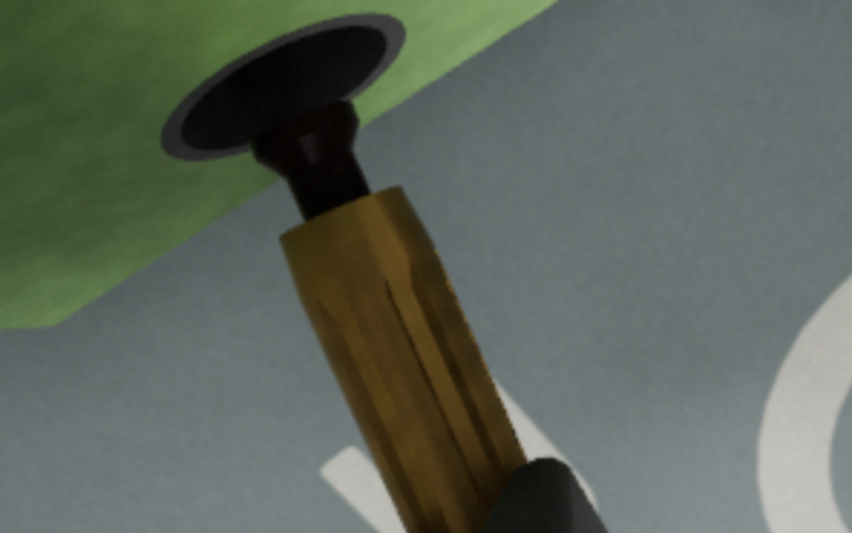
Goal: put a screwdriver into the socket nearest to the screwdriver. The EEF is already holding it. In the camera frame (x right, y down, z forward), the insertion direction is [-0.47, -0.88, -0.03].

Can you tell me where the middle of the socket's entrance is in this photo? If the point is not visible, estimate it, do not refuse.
(286, 91)
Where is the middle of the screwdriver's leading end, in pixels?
(298, 118)
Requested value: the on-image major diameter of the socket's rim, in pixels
227 px
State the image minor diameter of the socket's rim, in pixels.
79 px
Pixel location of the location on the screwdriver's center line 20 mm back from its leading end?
(414, 377)
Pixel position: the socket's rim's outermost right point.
(387, 39)
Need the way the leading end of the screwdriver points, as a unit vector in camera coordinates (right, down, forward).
[-0.39, -0.90, -0.19]
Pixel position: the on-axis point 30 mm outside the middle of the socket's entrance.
(486, 463)
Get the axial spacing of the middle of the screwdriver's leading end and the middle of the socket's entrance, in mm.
2.2 mm
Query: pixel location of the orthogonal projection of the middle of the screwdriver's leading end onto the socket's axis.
(301, 118)
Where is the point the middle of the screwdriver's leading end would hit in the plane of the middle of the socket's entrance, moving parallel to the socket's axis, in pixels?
(283, 91)
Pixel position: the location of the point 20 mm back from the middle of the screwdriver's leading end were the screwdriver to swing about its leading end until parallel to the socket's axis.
(432, 368)
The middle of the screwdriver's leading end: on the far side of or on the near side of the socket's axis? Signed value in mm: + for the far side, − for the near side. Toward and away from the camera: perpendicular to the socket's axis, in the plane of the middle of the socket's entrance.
-0.2
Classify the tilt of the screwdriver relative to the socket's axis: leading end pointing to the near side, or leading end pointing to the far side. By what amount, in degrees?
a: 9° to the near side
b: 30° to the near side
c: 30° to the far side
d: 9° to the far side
a
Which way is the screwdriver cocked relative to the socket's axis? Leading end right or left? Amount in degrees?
Right, 4°
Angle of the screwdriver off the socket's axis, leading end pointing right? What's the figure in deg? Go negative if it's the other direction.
4
